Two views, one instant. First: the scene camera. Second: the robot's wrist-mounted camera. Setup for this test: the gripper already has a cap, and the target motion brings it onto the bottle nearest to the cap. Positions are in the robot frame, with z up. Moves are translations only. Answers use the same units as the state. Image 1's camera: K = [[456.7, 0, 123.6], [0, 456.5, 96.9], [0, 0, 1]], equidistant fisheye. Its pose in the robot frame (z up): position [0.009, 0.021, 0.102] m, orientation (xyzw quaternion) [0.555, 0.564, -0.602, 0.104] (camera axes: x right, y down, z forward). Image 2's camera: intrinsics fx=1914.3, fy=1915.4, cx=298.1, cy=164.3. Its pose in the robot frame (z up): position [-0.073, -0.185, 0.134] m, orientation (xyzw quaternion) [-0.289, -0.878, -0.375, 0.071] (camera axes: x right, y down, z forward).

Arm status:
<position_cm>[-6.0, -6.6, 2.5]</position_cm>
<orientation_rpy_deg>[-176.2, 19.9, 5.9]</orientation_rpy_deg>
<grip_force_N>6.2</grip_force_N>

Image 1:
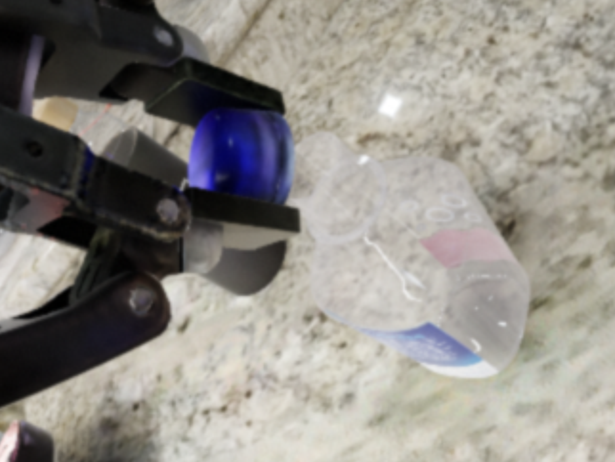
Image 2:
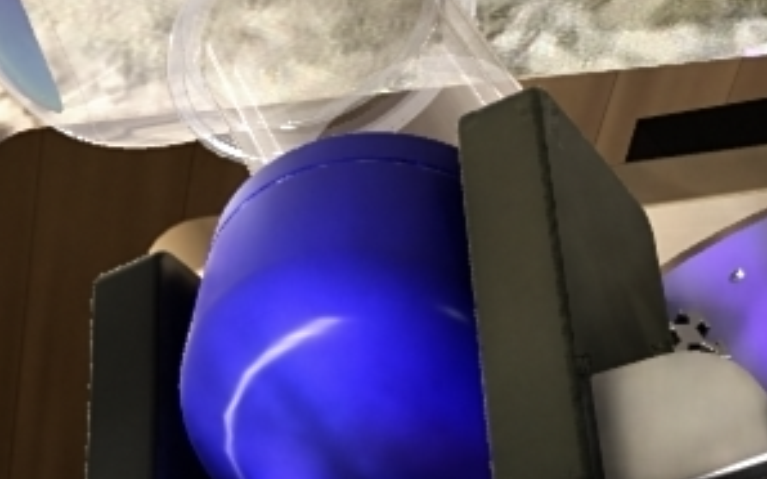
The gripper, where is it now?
[-6.0, -6.6, 2.5]
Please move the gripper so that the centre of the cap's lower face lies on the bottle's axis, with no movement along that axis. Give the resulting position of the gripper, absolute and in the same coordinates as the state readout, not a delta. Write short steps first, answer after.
Now at [-6.0, -6.6, 2.5]
Move by [-0.6, 0.3, 0.0]
x: -6.0 - 0.6 = -6.6
y: -6.6 + 0.3 = -6.3
z: 2.5 + 0.0 = 2.5
Answer: [-6.6, -6.3, 2.5]
